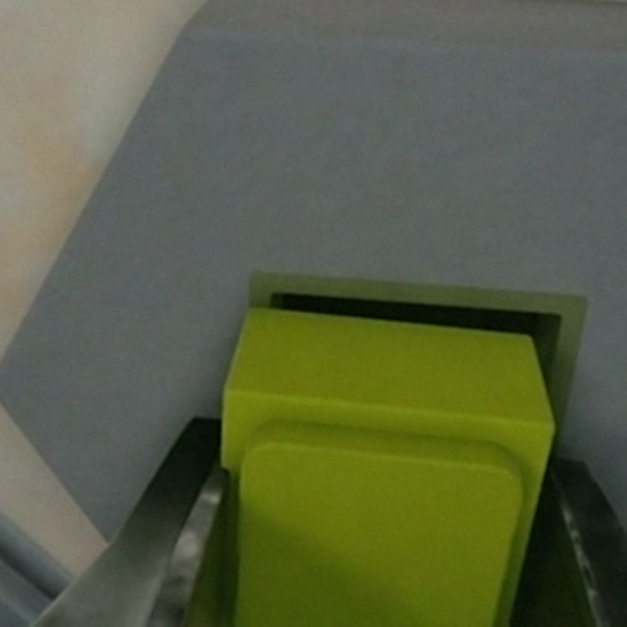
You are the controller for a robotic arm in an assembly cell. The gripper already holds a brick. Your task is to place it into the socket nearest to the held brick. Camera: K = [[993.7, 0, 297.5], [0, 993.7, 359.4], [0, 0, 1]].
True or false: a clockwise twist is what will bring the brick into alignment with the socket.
False
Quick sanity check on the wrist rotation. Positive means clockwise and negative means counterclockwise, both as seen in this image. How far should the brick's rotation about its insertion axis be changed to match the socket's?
-2°
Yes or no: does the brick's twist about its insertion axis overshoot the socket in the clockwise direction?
Yes
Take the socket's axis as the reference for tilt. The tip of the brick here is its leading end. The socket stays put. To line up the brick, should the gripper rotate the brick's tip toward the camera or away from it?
Rotate the tip 2° toward the camera.
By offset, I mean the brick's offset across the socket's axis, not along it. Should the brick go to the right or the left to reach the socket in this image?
The right
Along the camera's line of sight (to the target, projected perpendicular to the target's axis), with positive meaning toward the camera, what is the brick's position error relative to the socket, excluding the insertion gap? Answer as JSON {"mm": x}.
{"mm": -1.6}
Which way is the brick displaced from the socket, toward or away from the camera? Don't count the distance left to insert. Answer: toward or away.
away
